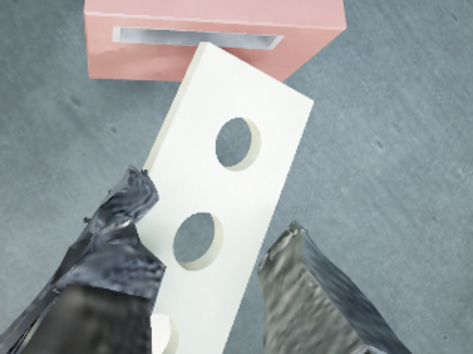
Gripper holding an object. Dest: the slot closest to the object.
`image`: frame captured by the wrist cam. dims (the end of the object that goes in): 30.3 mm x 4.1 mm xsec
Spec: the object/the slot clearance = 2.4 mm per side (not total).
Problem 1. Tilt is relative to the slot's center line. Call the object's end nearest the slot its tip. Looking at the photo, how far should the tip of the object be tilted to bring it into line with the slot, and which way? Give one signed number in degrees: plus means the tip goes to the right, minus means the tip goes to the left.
-25°
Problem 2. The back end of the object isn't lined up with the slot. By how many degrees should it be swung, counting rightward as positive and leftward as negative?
+25°
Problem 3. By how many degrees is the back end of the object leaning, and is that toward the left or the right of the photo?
25°, toward the left.
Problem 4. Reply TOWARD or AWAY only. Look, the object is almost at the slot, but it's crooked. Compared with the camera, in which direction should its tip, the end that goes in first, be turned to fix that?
AWAY
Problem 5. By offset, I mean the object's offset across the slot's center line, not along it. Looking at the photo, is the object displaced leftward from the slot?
No
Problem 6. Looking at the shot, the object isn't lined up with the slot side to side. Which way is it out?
Right
